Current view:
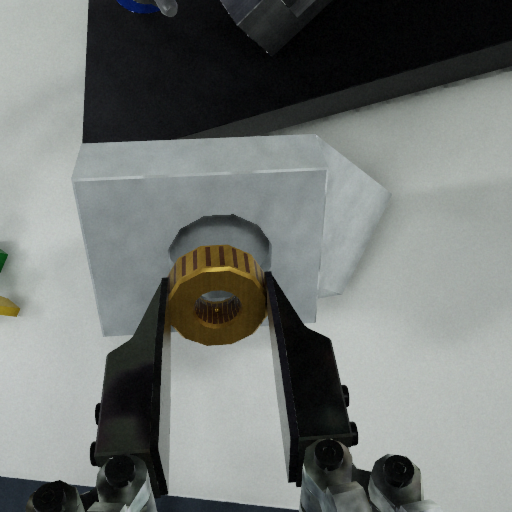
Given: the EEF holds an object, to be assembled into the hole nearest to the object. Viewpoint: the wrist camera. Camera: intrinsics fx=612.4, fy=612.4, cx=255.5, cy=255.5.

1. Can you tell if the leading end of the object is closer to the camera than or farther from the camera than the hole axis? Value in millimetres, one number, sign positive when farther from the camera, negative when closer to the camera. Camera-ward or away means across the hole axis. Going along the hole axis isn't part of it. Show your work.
Leading end at (215, 283), hole at (220, 258)
Gap along the axis ≈ 18.9 mm
Pushed straight in, it lands at (213, 245)
Its miss has a component of 13.2 px closer to the camera
Scale that way ≈ 2.53 px/mm
Offset = 13.2 / 2.53 = 5.2 mm
So: -5.2
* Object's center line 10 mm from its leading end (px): (217, 305)
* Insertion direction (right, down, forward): [-0.10, -0.59, 0.80]
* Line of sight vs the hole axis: 37 deg
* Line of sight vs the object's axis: 38 deg
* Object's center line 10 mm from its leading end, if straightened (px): (217, 305)
